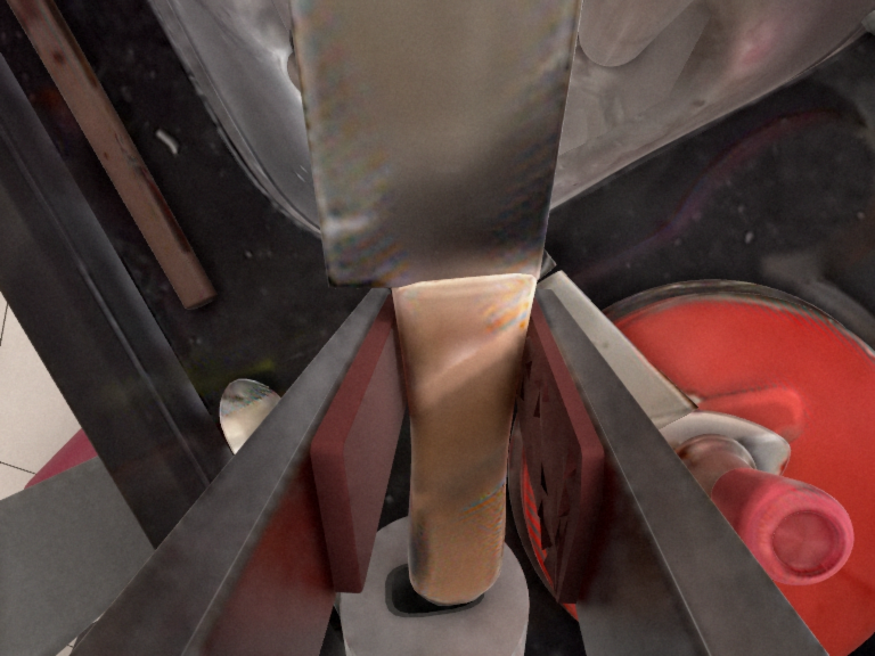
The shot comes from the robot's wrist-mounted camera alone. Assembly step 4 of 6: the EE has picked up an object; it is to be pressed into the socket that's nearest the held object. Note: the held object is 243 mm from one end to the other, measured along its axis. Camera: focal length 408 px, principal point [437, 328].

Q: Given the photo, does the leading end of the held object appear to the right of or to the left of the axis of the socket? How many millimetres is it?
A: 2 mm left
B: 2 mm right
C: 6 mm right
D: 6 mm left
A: C

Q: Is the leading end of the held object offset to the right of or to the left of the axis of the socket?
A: Right

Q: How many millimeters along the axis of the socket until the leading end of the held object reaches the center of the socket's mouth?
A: 6 mm

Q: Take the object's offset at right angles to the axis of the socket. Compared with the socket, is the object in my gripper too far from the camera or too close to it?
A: It's too close to the camera.

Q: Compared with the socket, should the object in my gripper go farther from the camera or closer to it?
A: It should go farther from the camera.

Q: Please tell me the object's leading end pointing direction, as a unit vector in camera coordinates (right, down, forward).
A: [0.02, 0.79, 0.61]

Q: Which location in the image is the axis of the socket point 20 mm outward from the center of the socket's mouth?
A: [433, 542]

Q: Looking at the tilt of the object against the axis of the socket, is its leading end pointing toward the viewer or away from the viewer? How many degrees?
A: Away, 14.1°

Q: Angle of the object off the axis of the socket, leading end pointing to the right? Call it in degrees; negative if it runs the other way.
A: +0.2

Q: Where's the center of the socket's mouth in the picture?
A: [434, 585]

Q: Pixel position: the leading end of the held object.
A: [453, 582]

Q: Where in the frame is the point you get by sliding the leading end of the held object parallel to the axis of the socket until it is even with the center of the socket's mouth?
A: [453, 594]

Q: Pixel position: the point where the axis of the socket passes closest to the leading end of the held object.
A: [434, 574]
